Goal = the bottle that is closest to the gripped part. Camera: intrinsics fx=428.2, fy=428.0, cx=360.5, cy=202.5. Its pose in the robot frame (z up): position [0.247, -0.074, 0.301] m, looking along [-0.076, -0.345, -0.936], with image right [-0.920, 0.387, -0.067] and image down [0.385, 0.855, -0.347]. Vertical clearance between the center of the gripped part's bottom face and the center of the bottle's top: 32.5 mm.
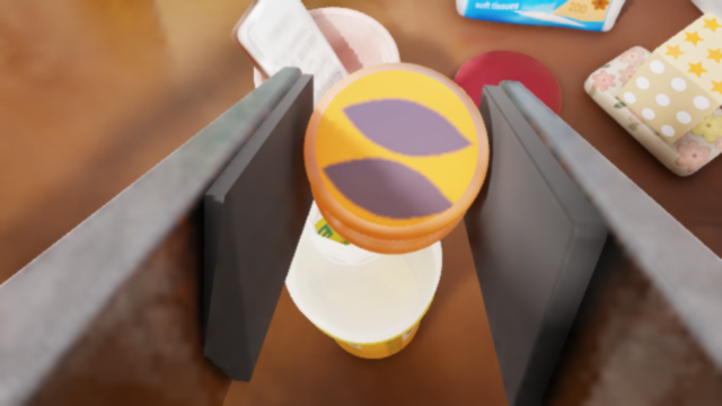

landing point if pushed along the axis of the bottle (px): [391, 221]
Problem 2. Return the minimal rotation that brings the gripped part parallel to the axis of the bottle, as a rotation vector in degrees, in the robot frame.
[10, -2, 0]
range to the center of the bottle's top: 12.4 cm
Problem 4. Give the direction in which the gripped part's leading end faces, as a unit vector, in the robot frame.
[-0.04, -0.18, -0.98]
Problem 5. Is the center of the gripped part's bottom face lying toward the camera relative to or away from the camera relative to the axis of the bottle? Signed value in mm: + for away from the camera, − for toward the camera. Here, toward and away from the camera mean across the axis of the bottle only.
-7.6
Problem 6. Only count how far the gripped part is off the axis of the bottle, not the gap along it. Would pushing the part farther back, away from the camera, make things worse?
No
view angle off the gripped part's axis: 13.9 degrees
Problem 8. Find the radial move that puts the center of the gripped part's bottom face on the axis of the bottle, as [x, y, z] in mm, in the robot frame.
[9.5, -10.4, 0.0]
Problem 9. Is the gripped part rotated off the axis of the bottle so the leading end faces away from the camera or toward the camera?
away
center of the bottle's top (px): [346, 202]
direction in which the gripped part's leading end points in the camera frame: [0.03, 0.17, 0.98]
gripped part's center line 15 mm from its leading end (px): [394, 154]
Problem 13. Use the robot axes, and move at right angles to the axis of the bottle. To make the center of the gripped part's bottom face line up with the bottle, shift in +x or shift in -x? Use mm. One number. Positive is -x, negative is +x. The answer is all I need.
-9.5
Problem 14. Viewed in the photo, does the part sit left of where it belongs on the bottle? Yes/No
No
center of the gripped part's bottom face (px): [391, 174]
